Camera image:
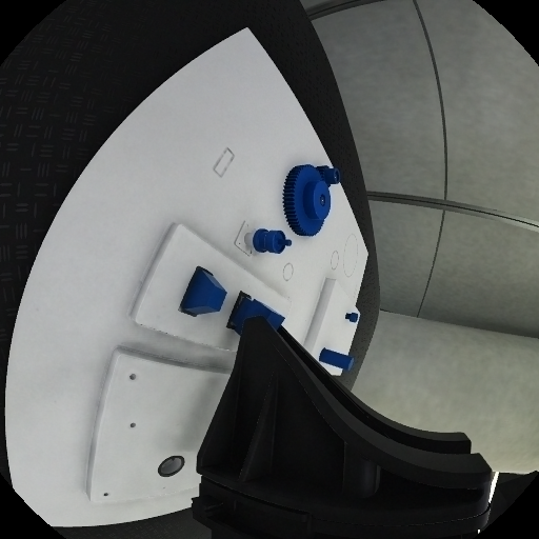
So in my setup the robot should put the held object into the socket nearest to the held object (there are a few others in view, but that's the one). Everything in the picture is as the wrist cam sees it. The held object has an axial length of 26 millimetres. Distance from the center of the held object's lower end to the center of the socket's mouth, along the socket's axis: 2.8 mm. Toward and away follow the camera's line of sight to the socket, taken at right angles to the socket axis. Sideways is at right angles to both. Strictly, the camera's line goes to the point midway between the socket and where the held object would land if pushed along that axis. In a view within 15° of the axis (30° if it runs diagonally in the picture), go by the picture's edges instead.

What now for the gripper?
Tilt the held object's back end 14° up in the image and 8° away from the camera, pivoting on its leading end. Shift the held object 1.4 mm down in the image and 3.1 mm away from the camera. Then guide it straight in.

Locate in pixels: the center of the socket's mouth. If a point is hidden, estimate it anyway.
[241, 312]

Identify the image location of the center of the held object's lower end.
[241, 310]

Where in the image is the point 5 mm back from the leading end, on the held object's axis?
[246, 313]

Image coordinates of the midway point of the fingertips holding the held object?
[262, 320]

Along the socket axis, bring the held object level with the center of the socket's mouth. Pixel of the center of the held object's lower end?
[238, 308]

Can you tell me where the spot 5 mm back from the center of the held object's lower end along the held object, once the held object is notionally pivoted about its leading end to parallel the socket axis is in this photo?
[247, 312]

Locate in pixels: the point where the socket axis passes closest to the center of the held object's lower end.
[244, 313]
